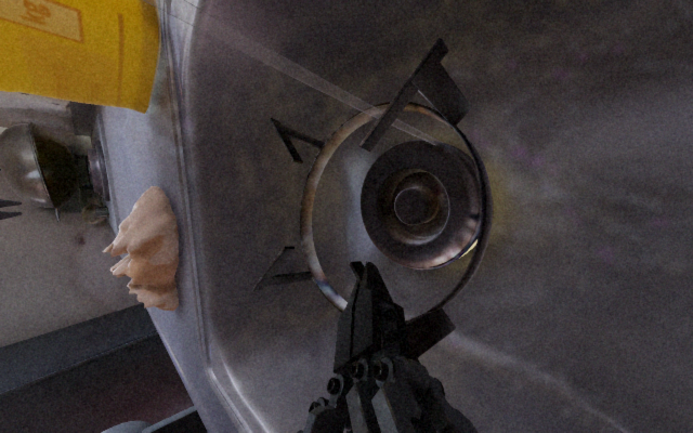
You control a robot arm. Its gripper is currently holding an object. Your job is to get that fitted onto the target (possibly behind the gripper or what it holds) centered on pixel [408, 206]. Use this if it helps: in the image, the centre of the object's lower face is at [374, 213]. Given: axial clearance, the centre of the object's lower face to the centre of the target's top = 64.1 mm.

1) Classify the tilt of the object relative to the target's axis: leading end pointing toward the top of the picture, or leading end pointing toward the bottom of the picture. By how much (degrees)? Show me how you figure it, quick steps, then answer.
Leading end at [374, 213]
50 mm back along its center line: [335, 206]
If it were straight, that would be at [335, 220]
The difference has a component of 14.0 px toward the top of the picture
At about 1.34 px/mm, that's 14.0 / 1.34 = 10.4 mm
Its tail end leans asin(10.4 / 50) = 12° that way, so its leading end points toward the bottom of the picture
Answer: Down, 12°
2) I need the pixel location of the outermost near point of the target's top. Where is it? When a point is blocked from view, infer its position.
[462, 196]
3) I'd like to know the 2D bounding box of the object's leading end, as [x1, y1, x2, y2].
[310, 109, 491, 321]
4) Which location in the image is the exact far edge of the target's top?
[369, 214]
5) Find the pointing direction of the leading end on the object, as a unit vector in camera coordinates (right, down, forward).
[0.68, 0.09, 0.73]
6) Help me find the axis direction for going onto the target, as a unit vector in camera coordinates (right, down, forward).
[0.67, -0.13, 0.73]
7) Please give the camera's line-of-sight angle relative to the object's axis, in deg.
37°
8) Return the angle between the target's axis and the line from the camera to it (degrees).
28°
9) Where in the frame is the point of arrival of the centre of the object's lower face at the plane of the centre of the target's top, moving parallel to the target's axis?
[409, 206]
